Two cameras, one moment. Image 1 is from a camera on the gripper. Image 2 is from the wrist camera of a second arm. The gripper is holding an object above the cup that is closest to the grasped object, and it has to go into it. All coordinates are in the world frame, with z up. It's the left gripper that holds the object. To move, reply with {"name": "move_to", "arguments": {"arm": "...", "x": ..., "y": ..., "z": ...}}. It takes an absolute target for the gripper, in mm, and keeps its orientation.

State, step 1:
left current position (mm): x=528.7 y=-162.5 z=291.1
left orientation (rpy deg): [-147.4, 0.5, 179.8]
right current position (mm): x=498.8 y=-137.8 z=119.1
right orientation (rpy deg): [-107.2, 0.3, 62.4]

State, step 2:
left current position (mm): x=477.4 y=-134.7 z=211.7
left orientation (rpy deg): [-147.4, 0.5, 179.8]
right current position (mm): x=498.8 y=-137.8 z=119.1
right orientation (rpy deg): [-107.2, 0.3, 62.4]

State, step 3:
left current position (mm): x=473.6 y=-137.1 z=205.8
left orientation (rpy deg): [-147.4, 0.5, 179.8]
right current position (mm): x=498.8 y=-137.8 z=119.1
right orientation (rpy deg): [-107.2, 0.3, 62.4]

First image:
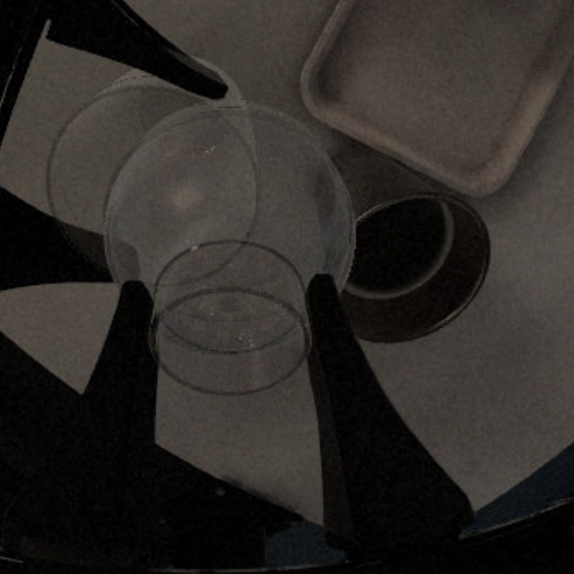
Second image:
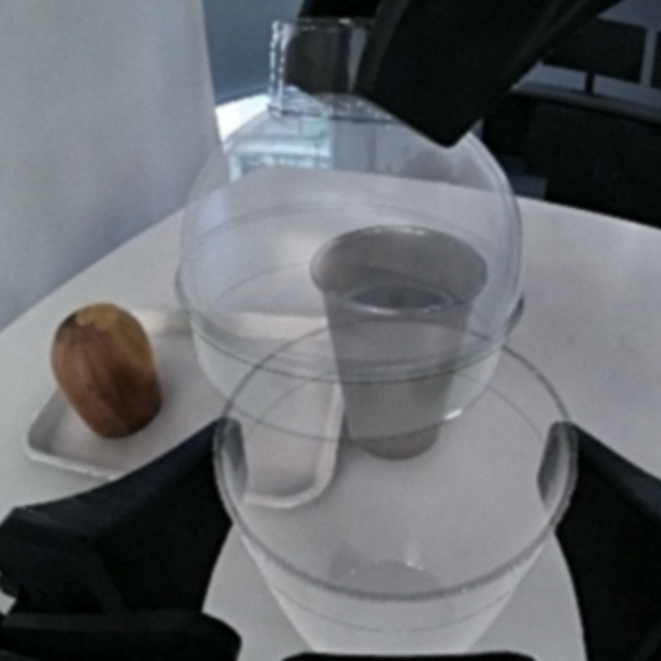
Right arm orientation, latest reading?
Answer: [-107.2, 0.3, 62.4]
